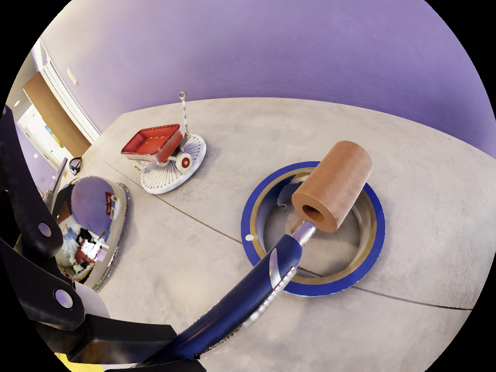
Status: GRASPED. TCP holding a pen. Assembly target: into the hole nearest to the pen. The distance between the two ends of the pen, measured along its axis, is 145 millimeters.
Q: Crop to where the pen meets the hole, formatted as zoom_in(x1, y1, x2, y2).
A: zoom_in(210, 170, 370, 330)
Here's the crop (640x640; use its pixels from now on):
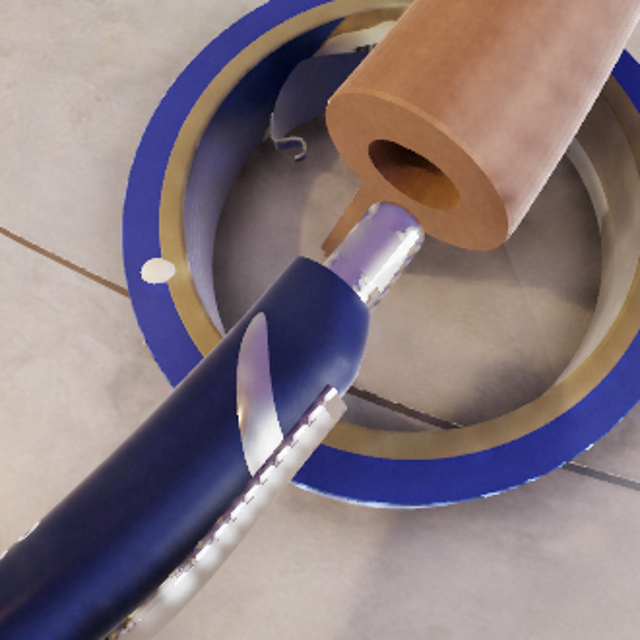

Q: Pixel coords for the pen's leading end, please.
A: (404, 216)

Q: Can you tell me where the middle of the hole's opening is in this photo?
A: (413, 176)

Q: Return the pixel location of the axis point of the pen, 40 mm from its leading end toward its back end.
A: (108, 542)

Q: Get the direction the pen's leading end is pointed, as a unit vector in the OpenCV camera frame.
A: [0.69, -0.63, 0.35]

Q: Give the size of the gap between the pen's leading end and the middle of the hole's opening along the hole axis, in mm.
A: 8 mm

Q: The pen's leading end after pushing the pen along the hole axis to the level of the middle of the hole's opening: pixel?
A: (451, 154)

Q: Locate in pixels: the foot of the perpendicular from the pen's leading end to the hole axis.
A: (369, 230)

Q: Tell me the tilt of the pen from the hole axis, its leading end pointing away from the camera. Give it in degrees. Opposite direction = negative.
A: +5

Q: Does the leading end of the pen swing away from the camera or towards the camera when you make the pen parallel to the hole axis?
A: Towards

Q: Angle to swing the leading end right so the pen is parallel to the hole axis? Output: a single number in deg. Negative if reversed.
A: +1

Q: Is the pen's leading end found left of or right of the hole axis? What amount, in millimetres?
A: Right, 2 mm

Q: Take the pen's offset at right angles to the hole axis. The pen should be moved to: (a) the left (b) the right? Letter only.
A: a

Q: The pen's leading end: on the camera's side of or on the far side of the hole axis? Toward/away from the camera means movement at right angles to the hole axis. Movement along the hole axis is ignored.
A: Camera's side

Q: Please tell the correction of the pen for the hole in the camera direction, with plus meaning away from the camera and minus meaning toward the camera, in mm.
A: +10 mm
